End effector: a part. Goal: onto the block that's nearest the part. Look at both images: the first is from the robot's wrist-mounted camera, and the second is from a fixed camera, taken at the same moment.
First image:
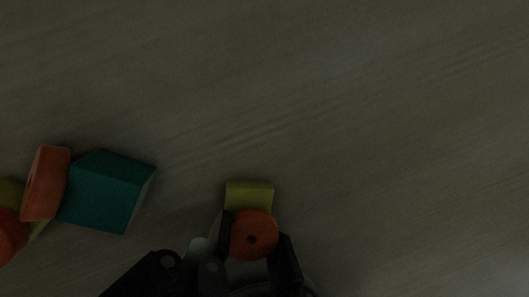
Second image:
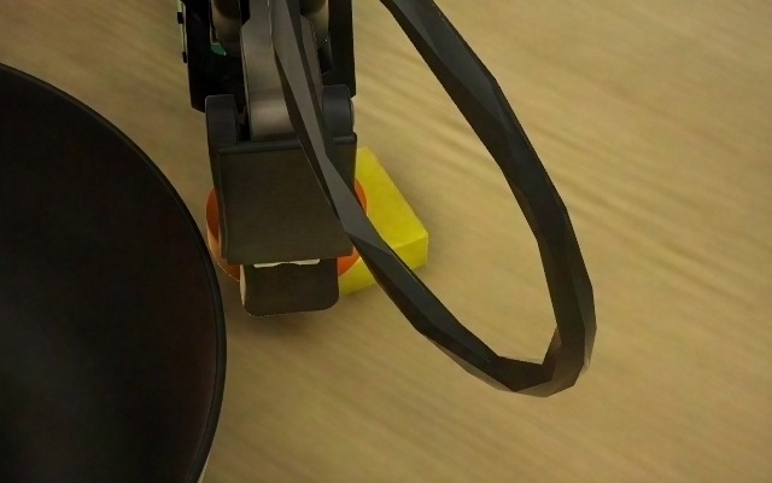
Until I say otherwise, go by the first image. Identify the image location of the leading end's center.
(250, 229)

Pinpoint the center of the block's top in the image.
(248, 208)

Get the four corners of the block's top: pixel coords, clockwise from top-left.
(226, 187), (275, 189), (268, 227), (222, 227)

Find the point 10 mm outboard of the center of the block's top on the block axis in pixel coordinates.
(250, 218)

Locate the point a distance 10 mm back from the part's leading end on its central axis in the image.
(251, 240)

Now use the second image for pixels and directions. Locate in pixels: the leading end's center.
(288, 235)

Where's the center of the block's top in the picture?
(342, 208)

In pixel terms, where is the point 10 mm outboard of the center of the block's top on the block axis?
(342, 180)

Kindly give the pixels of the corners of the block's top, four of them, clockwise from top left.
(254, 184), (368, 142), (431, 233), (314, 278)

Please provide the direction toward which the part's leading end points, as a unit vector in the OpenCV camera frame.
[0.01, 0.68, 0.73]

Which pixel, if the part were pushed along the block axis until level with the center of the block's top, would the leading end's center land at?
(288, 239)

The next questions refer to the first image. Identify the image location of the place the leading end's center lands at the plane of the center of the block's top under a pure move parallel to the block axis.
(250, 227)

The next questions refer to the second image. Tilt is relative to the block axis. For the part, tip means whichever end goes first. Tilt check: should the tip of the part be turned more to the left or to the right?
left

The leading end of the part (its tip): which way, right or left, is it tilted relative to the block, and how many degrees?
Right, 2.7°

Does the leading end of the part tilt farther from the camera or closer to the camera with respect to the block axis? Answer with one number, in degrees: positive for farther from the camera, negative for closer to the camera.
-3.3

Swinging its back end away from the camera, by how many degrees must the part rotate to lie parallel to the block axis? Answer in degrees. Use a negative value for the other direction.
-3.3

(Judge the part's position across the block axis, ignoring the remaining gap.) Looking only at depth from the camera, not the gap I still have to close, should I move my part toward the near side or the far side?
Toward the far side.

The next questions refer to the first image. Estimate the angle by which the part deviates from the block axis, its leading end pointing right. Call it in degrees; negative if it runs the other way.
4.3

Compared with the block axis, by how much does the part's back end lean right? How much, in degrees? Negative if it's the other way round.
-4.3
